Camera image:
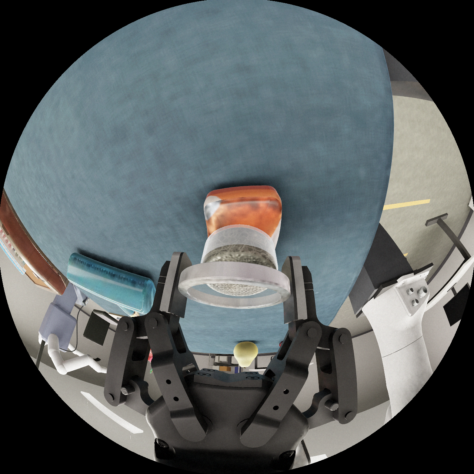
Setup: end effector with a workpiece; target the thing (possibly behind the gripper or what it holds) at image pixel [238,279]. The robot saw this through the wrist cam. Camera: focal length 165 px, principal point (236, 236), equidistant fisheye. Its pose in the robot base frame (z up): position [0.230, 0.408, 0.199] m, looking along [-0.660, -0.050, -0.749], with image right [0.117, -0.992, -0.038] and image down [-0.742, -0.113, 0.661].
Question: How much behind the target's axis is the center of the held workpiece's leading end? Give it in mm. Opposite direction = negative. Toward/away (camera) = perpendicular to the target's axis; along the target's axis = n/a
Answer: -18.9
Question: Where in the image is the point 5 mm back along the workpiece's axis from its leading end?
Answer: (234, 293)
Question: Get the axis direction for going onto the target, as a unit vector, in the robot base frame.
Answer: [0.00, 0.00, -1.00]
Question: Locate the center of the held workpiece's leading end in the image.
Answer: (234, 285)
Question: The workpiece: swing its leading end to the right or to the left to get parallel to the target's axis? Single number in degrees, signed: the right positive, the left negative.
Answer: -1
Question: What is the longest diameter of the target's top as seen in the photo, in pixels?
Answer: 76
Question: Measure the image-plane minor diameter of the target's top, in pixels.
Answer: 43
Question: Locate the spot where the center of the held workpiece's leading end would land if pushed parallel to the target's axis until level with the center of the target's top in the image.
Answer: (235, 262)
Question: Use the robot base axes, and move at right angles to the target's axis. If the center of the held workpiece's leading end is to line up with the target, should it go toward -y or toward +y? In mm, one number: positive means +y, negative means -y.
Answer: -4.1
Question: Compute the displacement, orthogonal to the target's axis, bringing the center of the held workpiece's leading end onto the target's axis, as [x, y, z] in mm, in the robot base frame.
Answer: [-18.6, -4.1, 0.0]
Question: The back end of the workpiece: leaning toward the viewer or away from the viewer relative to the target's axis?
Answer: Away
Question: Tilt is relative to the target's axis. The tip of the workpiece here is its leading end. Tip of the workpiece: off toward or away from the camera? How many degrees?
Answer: Toward, 13°
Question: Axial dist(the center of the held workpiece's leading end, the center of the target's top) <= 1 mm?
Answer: No
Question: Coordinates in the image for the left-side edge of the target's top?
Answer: (200, 276)
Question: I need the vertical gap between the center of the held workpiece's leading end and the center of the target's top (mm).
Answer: 17.2
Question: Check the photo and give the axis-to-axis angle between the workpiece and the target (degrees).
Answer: 13
